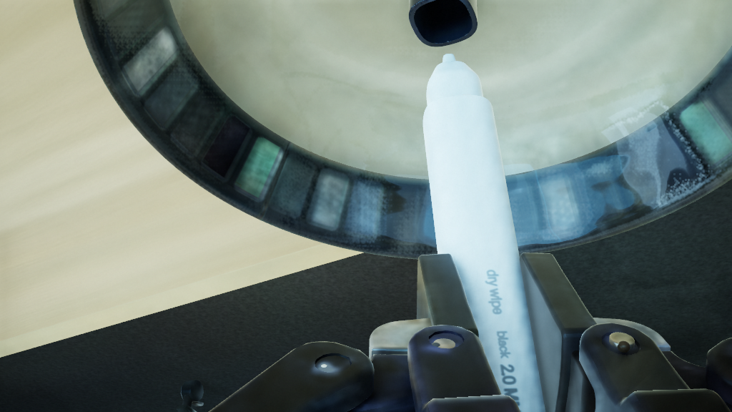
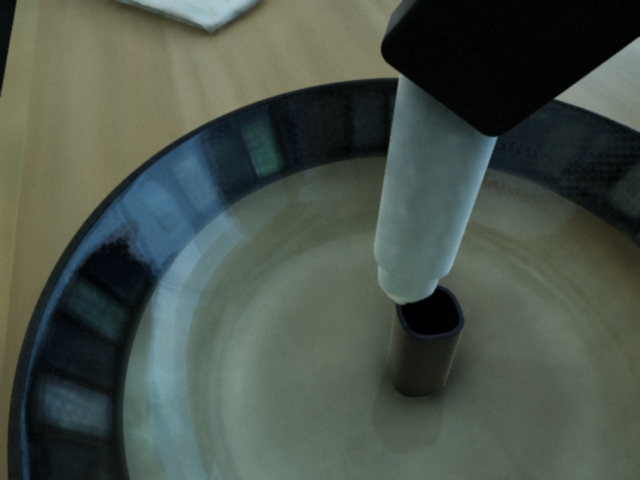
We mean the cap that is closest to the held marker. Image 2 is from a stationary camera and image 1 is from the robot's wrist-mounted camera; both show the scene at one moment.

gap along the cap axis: 5.3 mm
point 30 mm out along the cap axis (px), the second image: [445, 239]
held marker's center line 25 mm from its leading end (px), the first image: [457, 119]
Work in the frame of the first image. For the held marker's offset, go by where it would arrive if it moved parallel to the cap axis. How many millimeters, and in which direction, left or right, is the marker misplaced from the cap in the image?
1.2 mm, right
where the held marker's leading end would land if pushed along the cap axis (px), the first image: [448, 43]
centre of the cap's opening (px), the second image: [429, 311]
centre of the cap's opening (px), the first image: [443, 21]
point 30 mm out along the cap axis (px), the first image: [444, 100]
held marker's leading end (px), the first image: [448, 56]
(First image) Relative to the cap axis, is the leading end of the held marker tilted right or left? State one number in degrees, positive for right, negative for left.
-5
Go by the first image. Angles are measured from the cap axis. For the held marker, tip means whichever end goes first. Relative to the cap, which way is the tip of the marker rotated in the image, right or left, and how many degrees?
Left, 5 degrees
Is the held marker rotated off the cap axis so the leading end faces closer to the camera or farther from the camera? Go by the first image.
farther
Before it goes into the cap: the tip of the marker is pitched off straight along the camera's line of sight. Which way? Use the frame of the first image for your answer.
Away from the lens
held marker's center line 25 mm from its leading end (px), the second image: [413, 246]
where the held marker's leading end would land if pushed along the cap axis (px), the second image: [399, 311]
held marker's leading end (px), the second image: [400, 300]
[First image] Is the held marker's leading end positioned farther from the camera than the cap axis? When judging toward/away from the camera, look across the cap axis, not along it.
yes
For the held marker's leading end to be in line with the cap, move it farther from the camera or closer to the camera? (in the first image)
closer
